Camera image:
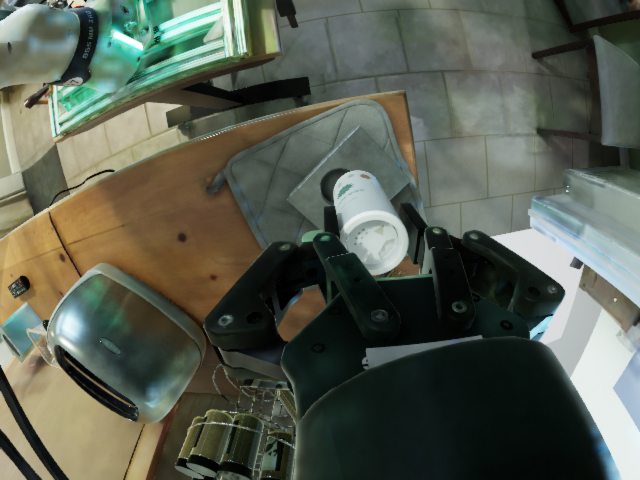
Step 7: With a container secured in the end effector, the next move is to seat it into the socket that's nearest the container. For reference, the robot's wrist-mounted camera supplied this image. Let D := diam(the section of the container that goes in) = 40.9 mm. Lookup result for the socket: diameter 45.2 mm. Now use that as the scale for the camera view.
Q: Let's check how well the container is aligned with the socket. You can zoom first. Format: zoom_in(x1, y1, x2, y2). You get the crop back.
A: zoom_in(280, 120, 430, 270)
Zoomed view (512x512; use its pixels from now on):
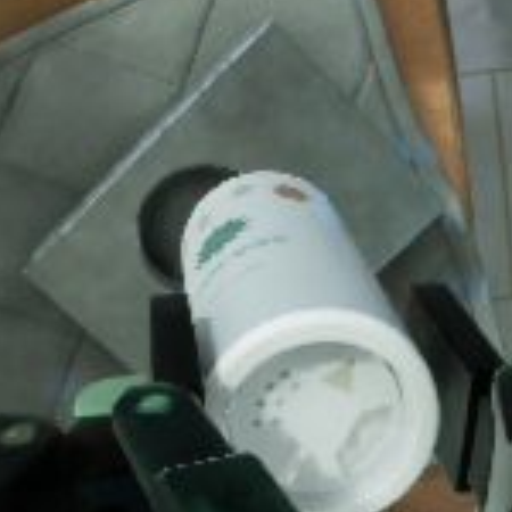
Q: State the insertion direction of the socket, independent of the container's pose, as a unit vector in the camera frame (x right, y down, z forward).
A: [0.04, -0.40, 0.91]
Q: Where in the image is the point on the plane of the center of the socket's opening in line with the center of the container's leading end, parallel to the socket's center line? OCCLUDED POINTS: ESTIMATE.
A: (243, 195)
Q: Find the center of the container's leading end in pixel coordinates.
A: (264, 250)
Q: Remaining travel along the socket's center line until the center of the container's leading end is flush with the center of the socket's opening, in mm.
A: Can't tell exactly when looking along the axis: about 49 to 81 mm. A look from the side would settle it.
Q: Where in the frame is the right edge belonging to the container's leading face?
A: (344, 252)
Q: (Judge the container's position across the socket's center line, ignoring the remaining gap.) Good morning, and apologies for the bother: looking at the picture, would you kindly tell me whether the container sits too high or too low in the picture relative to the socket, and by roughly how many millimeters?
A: Too high, by 13 mm
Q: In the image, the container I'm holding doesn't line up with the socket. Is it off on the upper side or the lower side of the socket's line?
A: upper
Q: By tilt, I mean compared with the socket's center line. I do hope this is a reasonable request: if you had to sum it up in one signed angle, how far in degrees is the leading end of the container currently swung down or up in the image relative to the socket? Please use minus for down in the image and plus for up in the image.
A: +5.2°
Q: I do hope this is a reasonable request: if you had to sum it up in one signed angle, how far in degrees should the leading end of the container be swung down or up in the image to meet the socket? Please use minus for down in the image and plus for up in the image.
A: -5.2°
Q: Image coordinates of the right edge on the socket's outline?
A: (274, 234)
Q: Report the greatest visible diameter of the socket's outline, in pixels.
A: 139 px
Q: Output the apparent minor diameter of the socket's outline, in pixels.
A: 134 px
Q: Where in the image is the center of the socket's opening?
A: (205, 233)
